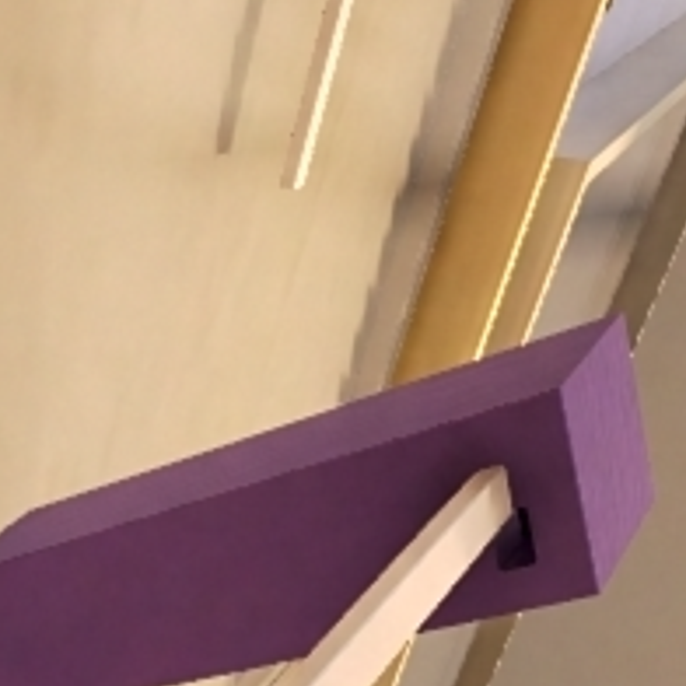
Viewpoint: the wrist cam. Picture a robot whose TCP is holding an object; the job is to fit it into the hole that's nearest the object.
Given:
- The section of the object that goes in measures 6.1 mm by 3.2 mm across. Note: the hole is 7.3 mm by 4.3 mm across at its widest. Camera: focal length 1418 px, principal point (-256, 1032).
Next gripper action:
Move the object 3.7 mm right and 5.3 mm down in the image. Then push it straight in.
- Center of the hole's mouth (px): (512, 539)
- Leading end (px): (493, 492)
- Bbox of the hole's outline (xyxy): [487, 505, 538, 572]
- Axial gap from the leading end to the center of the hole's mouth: 1.4 mm
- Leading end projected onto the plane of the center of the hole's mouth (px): (496, 489)
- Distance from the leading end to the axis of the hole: 6.5 mm
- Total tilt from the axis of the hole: 0.7°
